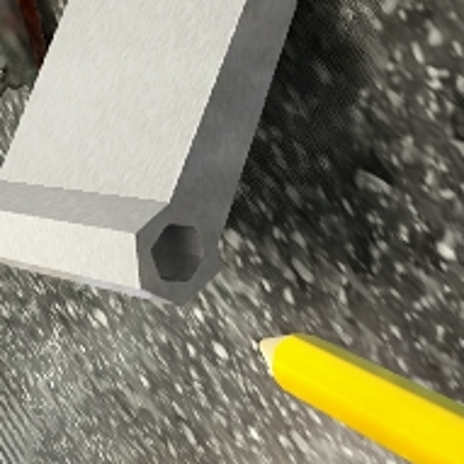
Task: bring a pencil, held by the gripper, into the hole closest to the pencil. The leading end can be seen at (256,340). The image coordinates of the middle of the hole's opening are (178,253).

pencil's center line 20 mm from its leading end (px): (319,373)
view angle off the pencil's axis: 24°
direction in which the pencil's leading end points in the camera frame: [-0.31, -0.08, 0.95]
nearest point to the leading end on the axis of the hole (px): (277,271)
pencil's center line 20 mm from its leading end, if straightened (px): (351,364)
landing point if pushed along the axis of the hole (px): (158,315)
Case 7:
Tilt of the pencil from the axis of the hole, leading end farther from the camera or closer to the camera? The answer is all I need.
farther
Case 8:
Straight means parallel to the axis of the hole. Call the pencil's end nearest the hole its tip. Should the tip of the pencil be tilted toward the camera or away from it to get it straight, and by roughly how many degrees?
Toward the camera, 11°
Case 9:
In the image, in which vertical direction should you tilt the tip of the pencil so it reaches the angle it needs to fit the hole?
Down
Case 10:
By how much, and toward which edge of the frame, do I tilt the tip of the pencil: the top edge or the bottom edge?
5° toward the bottom edge
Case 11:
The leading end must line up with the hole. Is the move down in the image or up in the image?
up
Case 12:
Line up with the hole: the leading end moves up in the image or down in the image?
up
